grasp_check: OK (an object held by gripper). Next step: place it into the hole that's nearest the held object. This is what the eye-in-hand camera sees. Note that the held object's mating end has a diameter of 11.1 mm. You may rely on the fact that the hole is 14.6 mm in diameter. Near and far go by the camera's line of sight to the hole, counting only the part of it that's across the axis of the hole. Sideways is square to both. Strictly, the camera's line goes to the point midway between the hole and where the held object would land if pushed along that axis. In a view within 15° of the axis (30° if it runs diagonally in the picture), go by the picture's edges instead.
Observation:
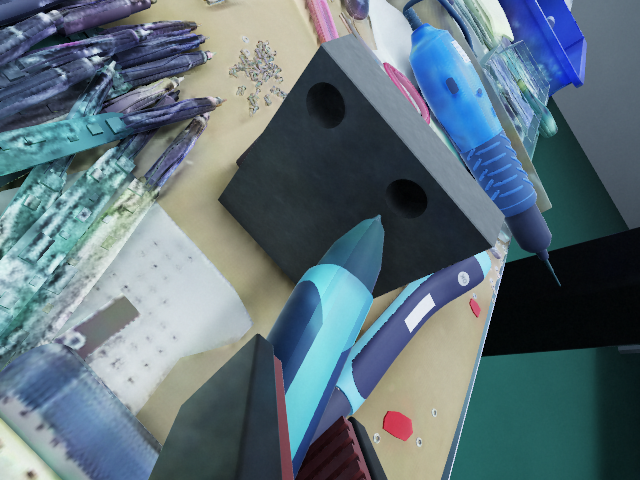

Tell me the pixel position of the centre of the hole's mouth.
(405, 199)

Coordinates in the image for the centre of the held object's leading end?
(379, 216)

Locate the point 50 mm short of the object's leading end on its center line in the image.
(305, 340)

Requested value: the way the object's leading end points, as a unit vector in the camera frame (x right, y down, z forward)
[0.47, -0.67, 0.57]

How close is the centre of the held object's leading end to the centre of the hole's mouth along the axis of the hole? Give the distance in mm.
7 mm

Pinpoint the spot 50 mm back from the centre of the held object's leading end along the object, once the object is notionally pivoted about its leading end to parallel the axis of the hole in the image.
(294, 318)

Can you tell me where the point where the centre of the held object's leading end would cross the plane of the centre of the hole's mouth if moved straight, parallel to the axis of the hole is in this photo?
(388, 205)

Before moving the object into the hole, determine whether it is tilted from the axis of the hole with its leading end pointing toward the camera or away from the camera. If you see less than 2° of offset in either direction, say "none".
Toward

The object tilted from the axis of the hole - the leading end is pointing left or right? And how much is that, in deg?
Left, 6°

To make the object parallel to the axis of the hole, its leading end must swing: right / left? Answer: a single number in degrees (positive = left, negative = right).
-6

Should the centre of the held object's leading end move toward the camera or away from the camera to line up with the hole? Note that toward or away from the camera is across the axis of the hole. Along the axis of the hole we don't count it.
Toward

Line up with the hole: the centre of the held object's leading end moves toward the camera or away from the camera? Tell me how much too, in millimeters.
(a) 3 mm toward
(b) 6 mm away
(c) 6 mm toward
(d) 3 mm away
c
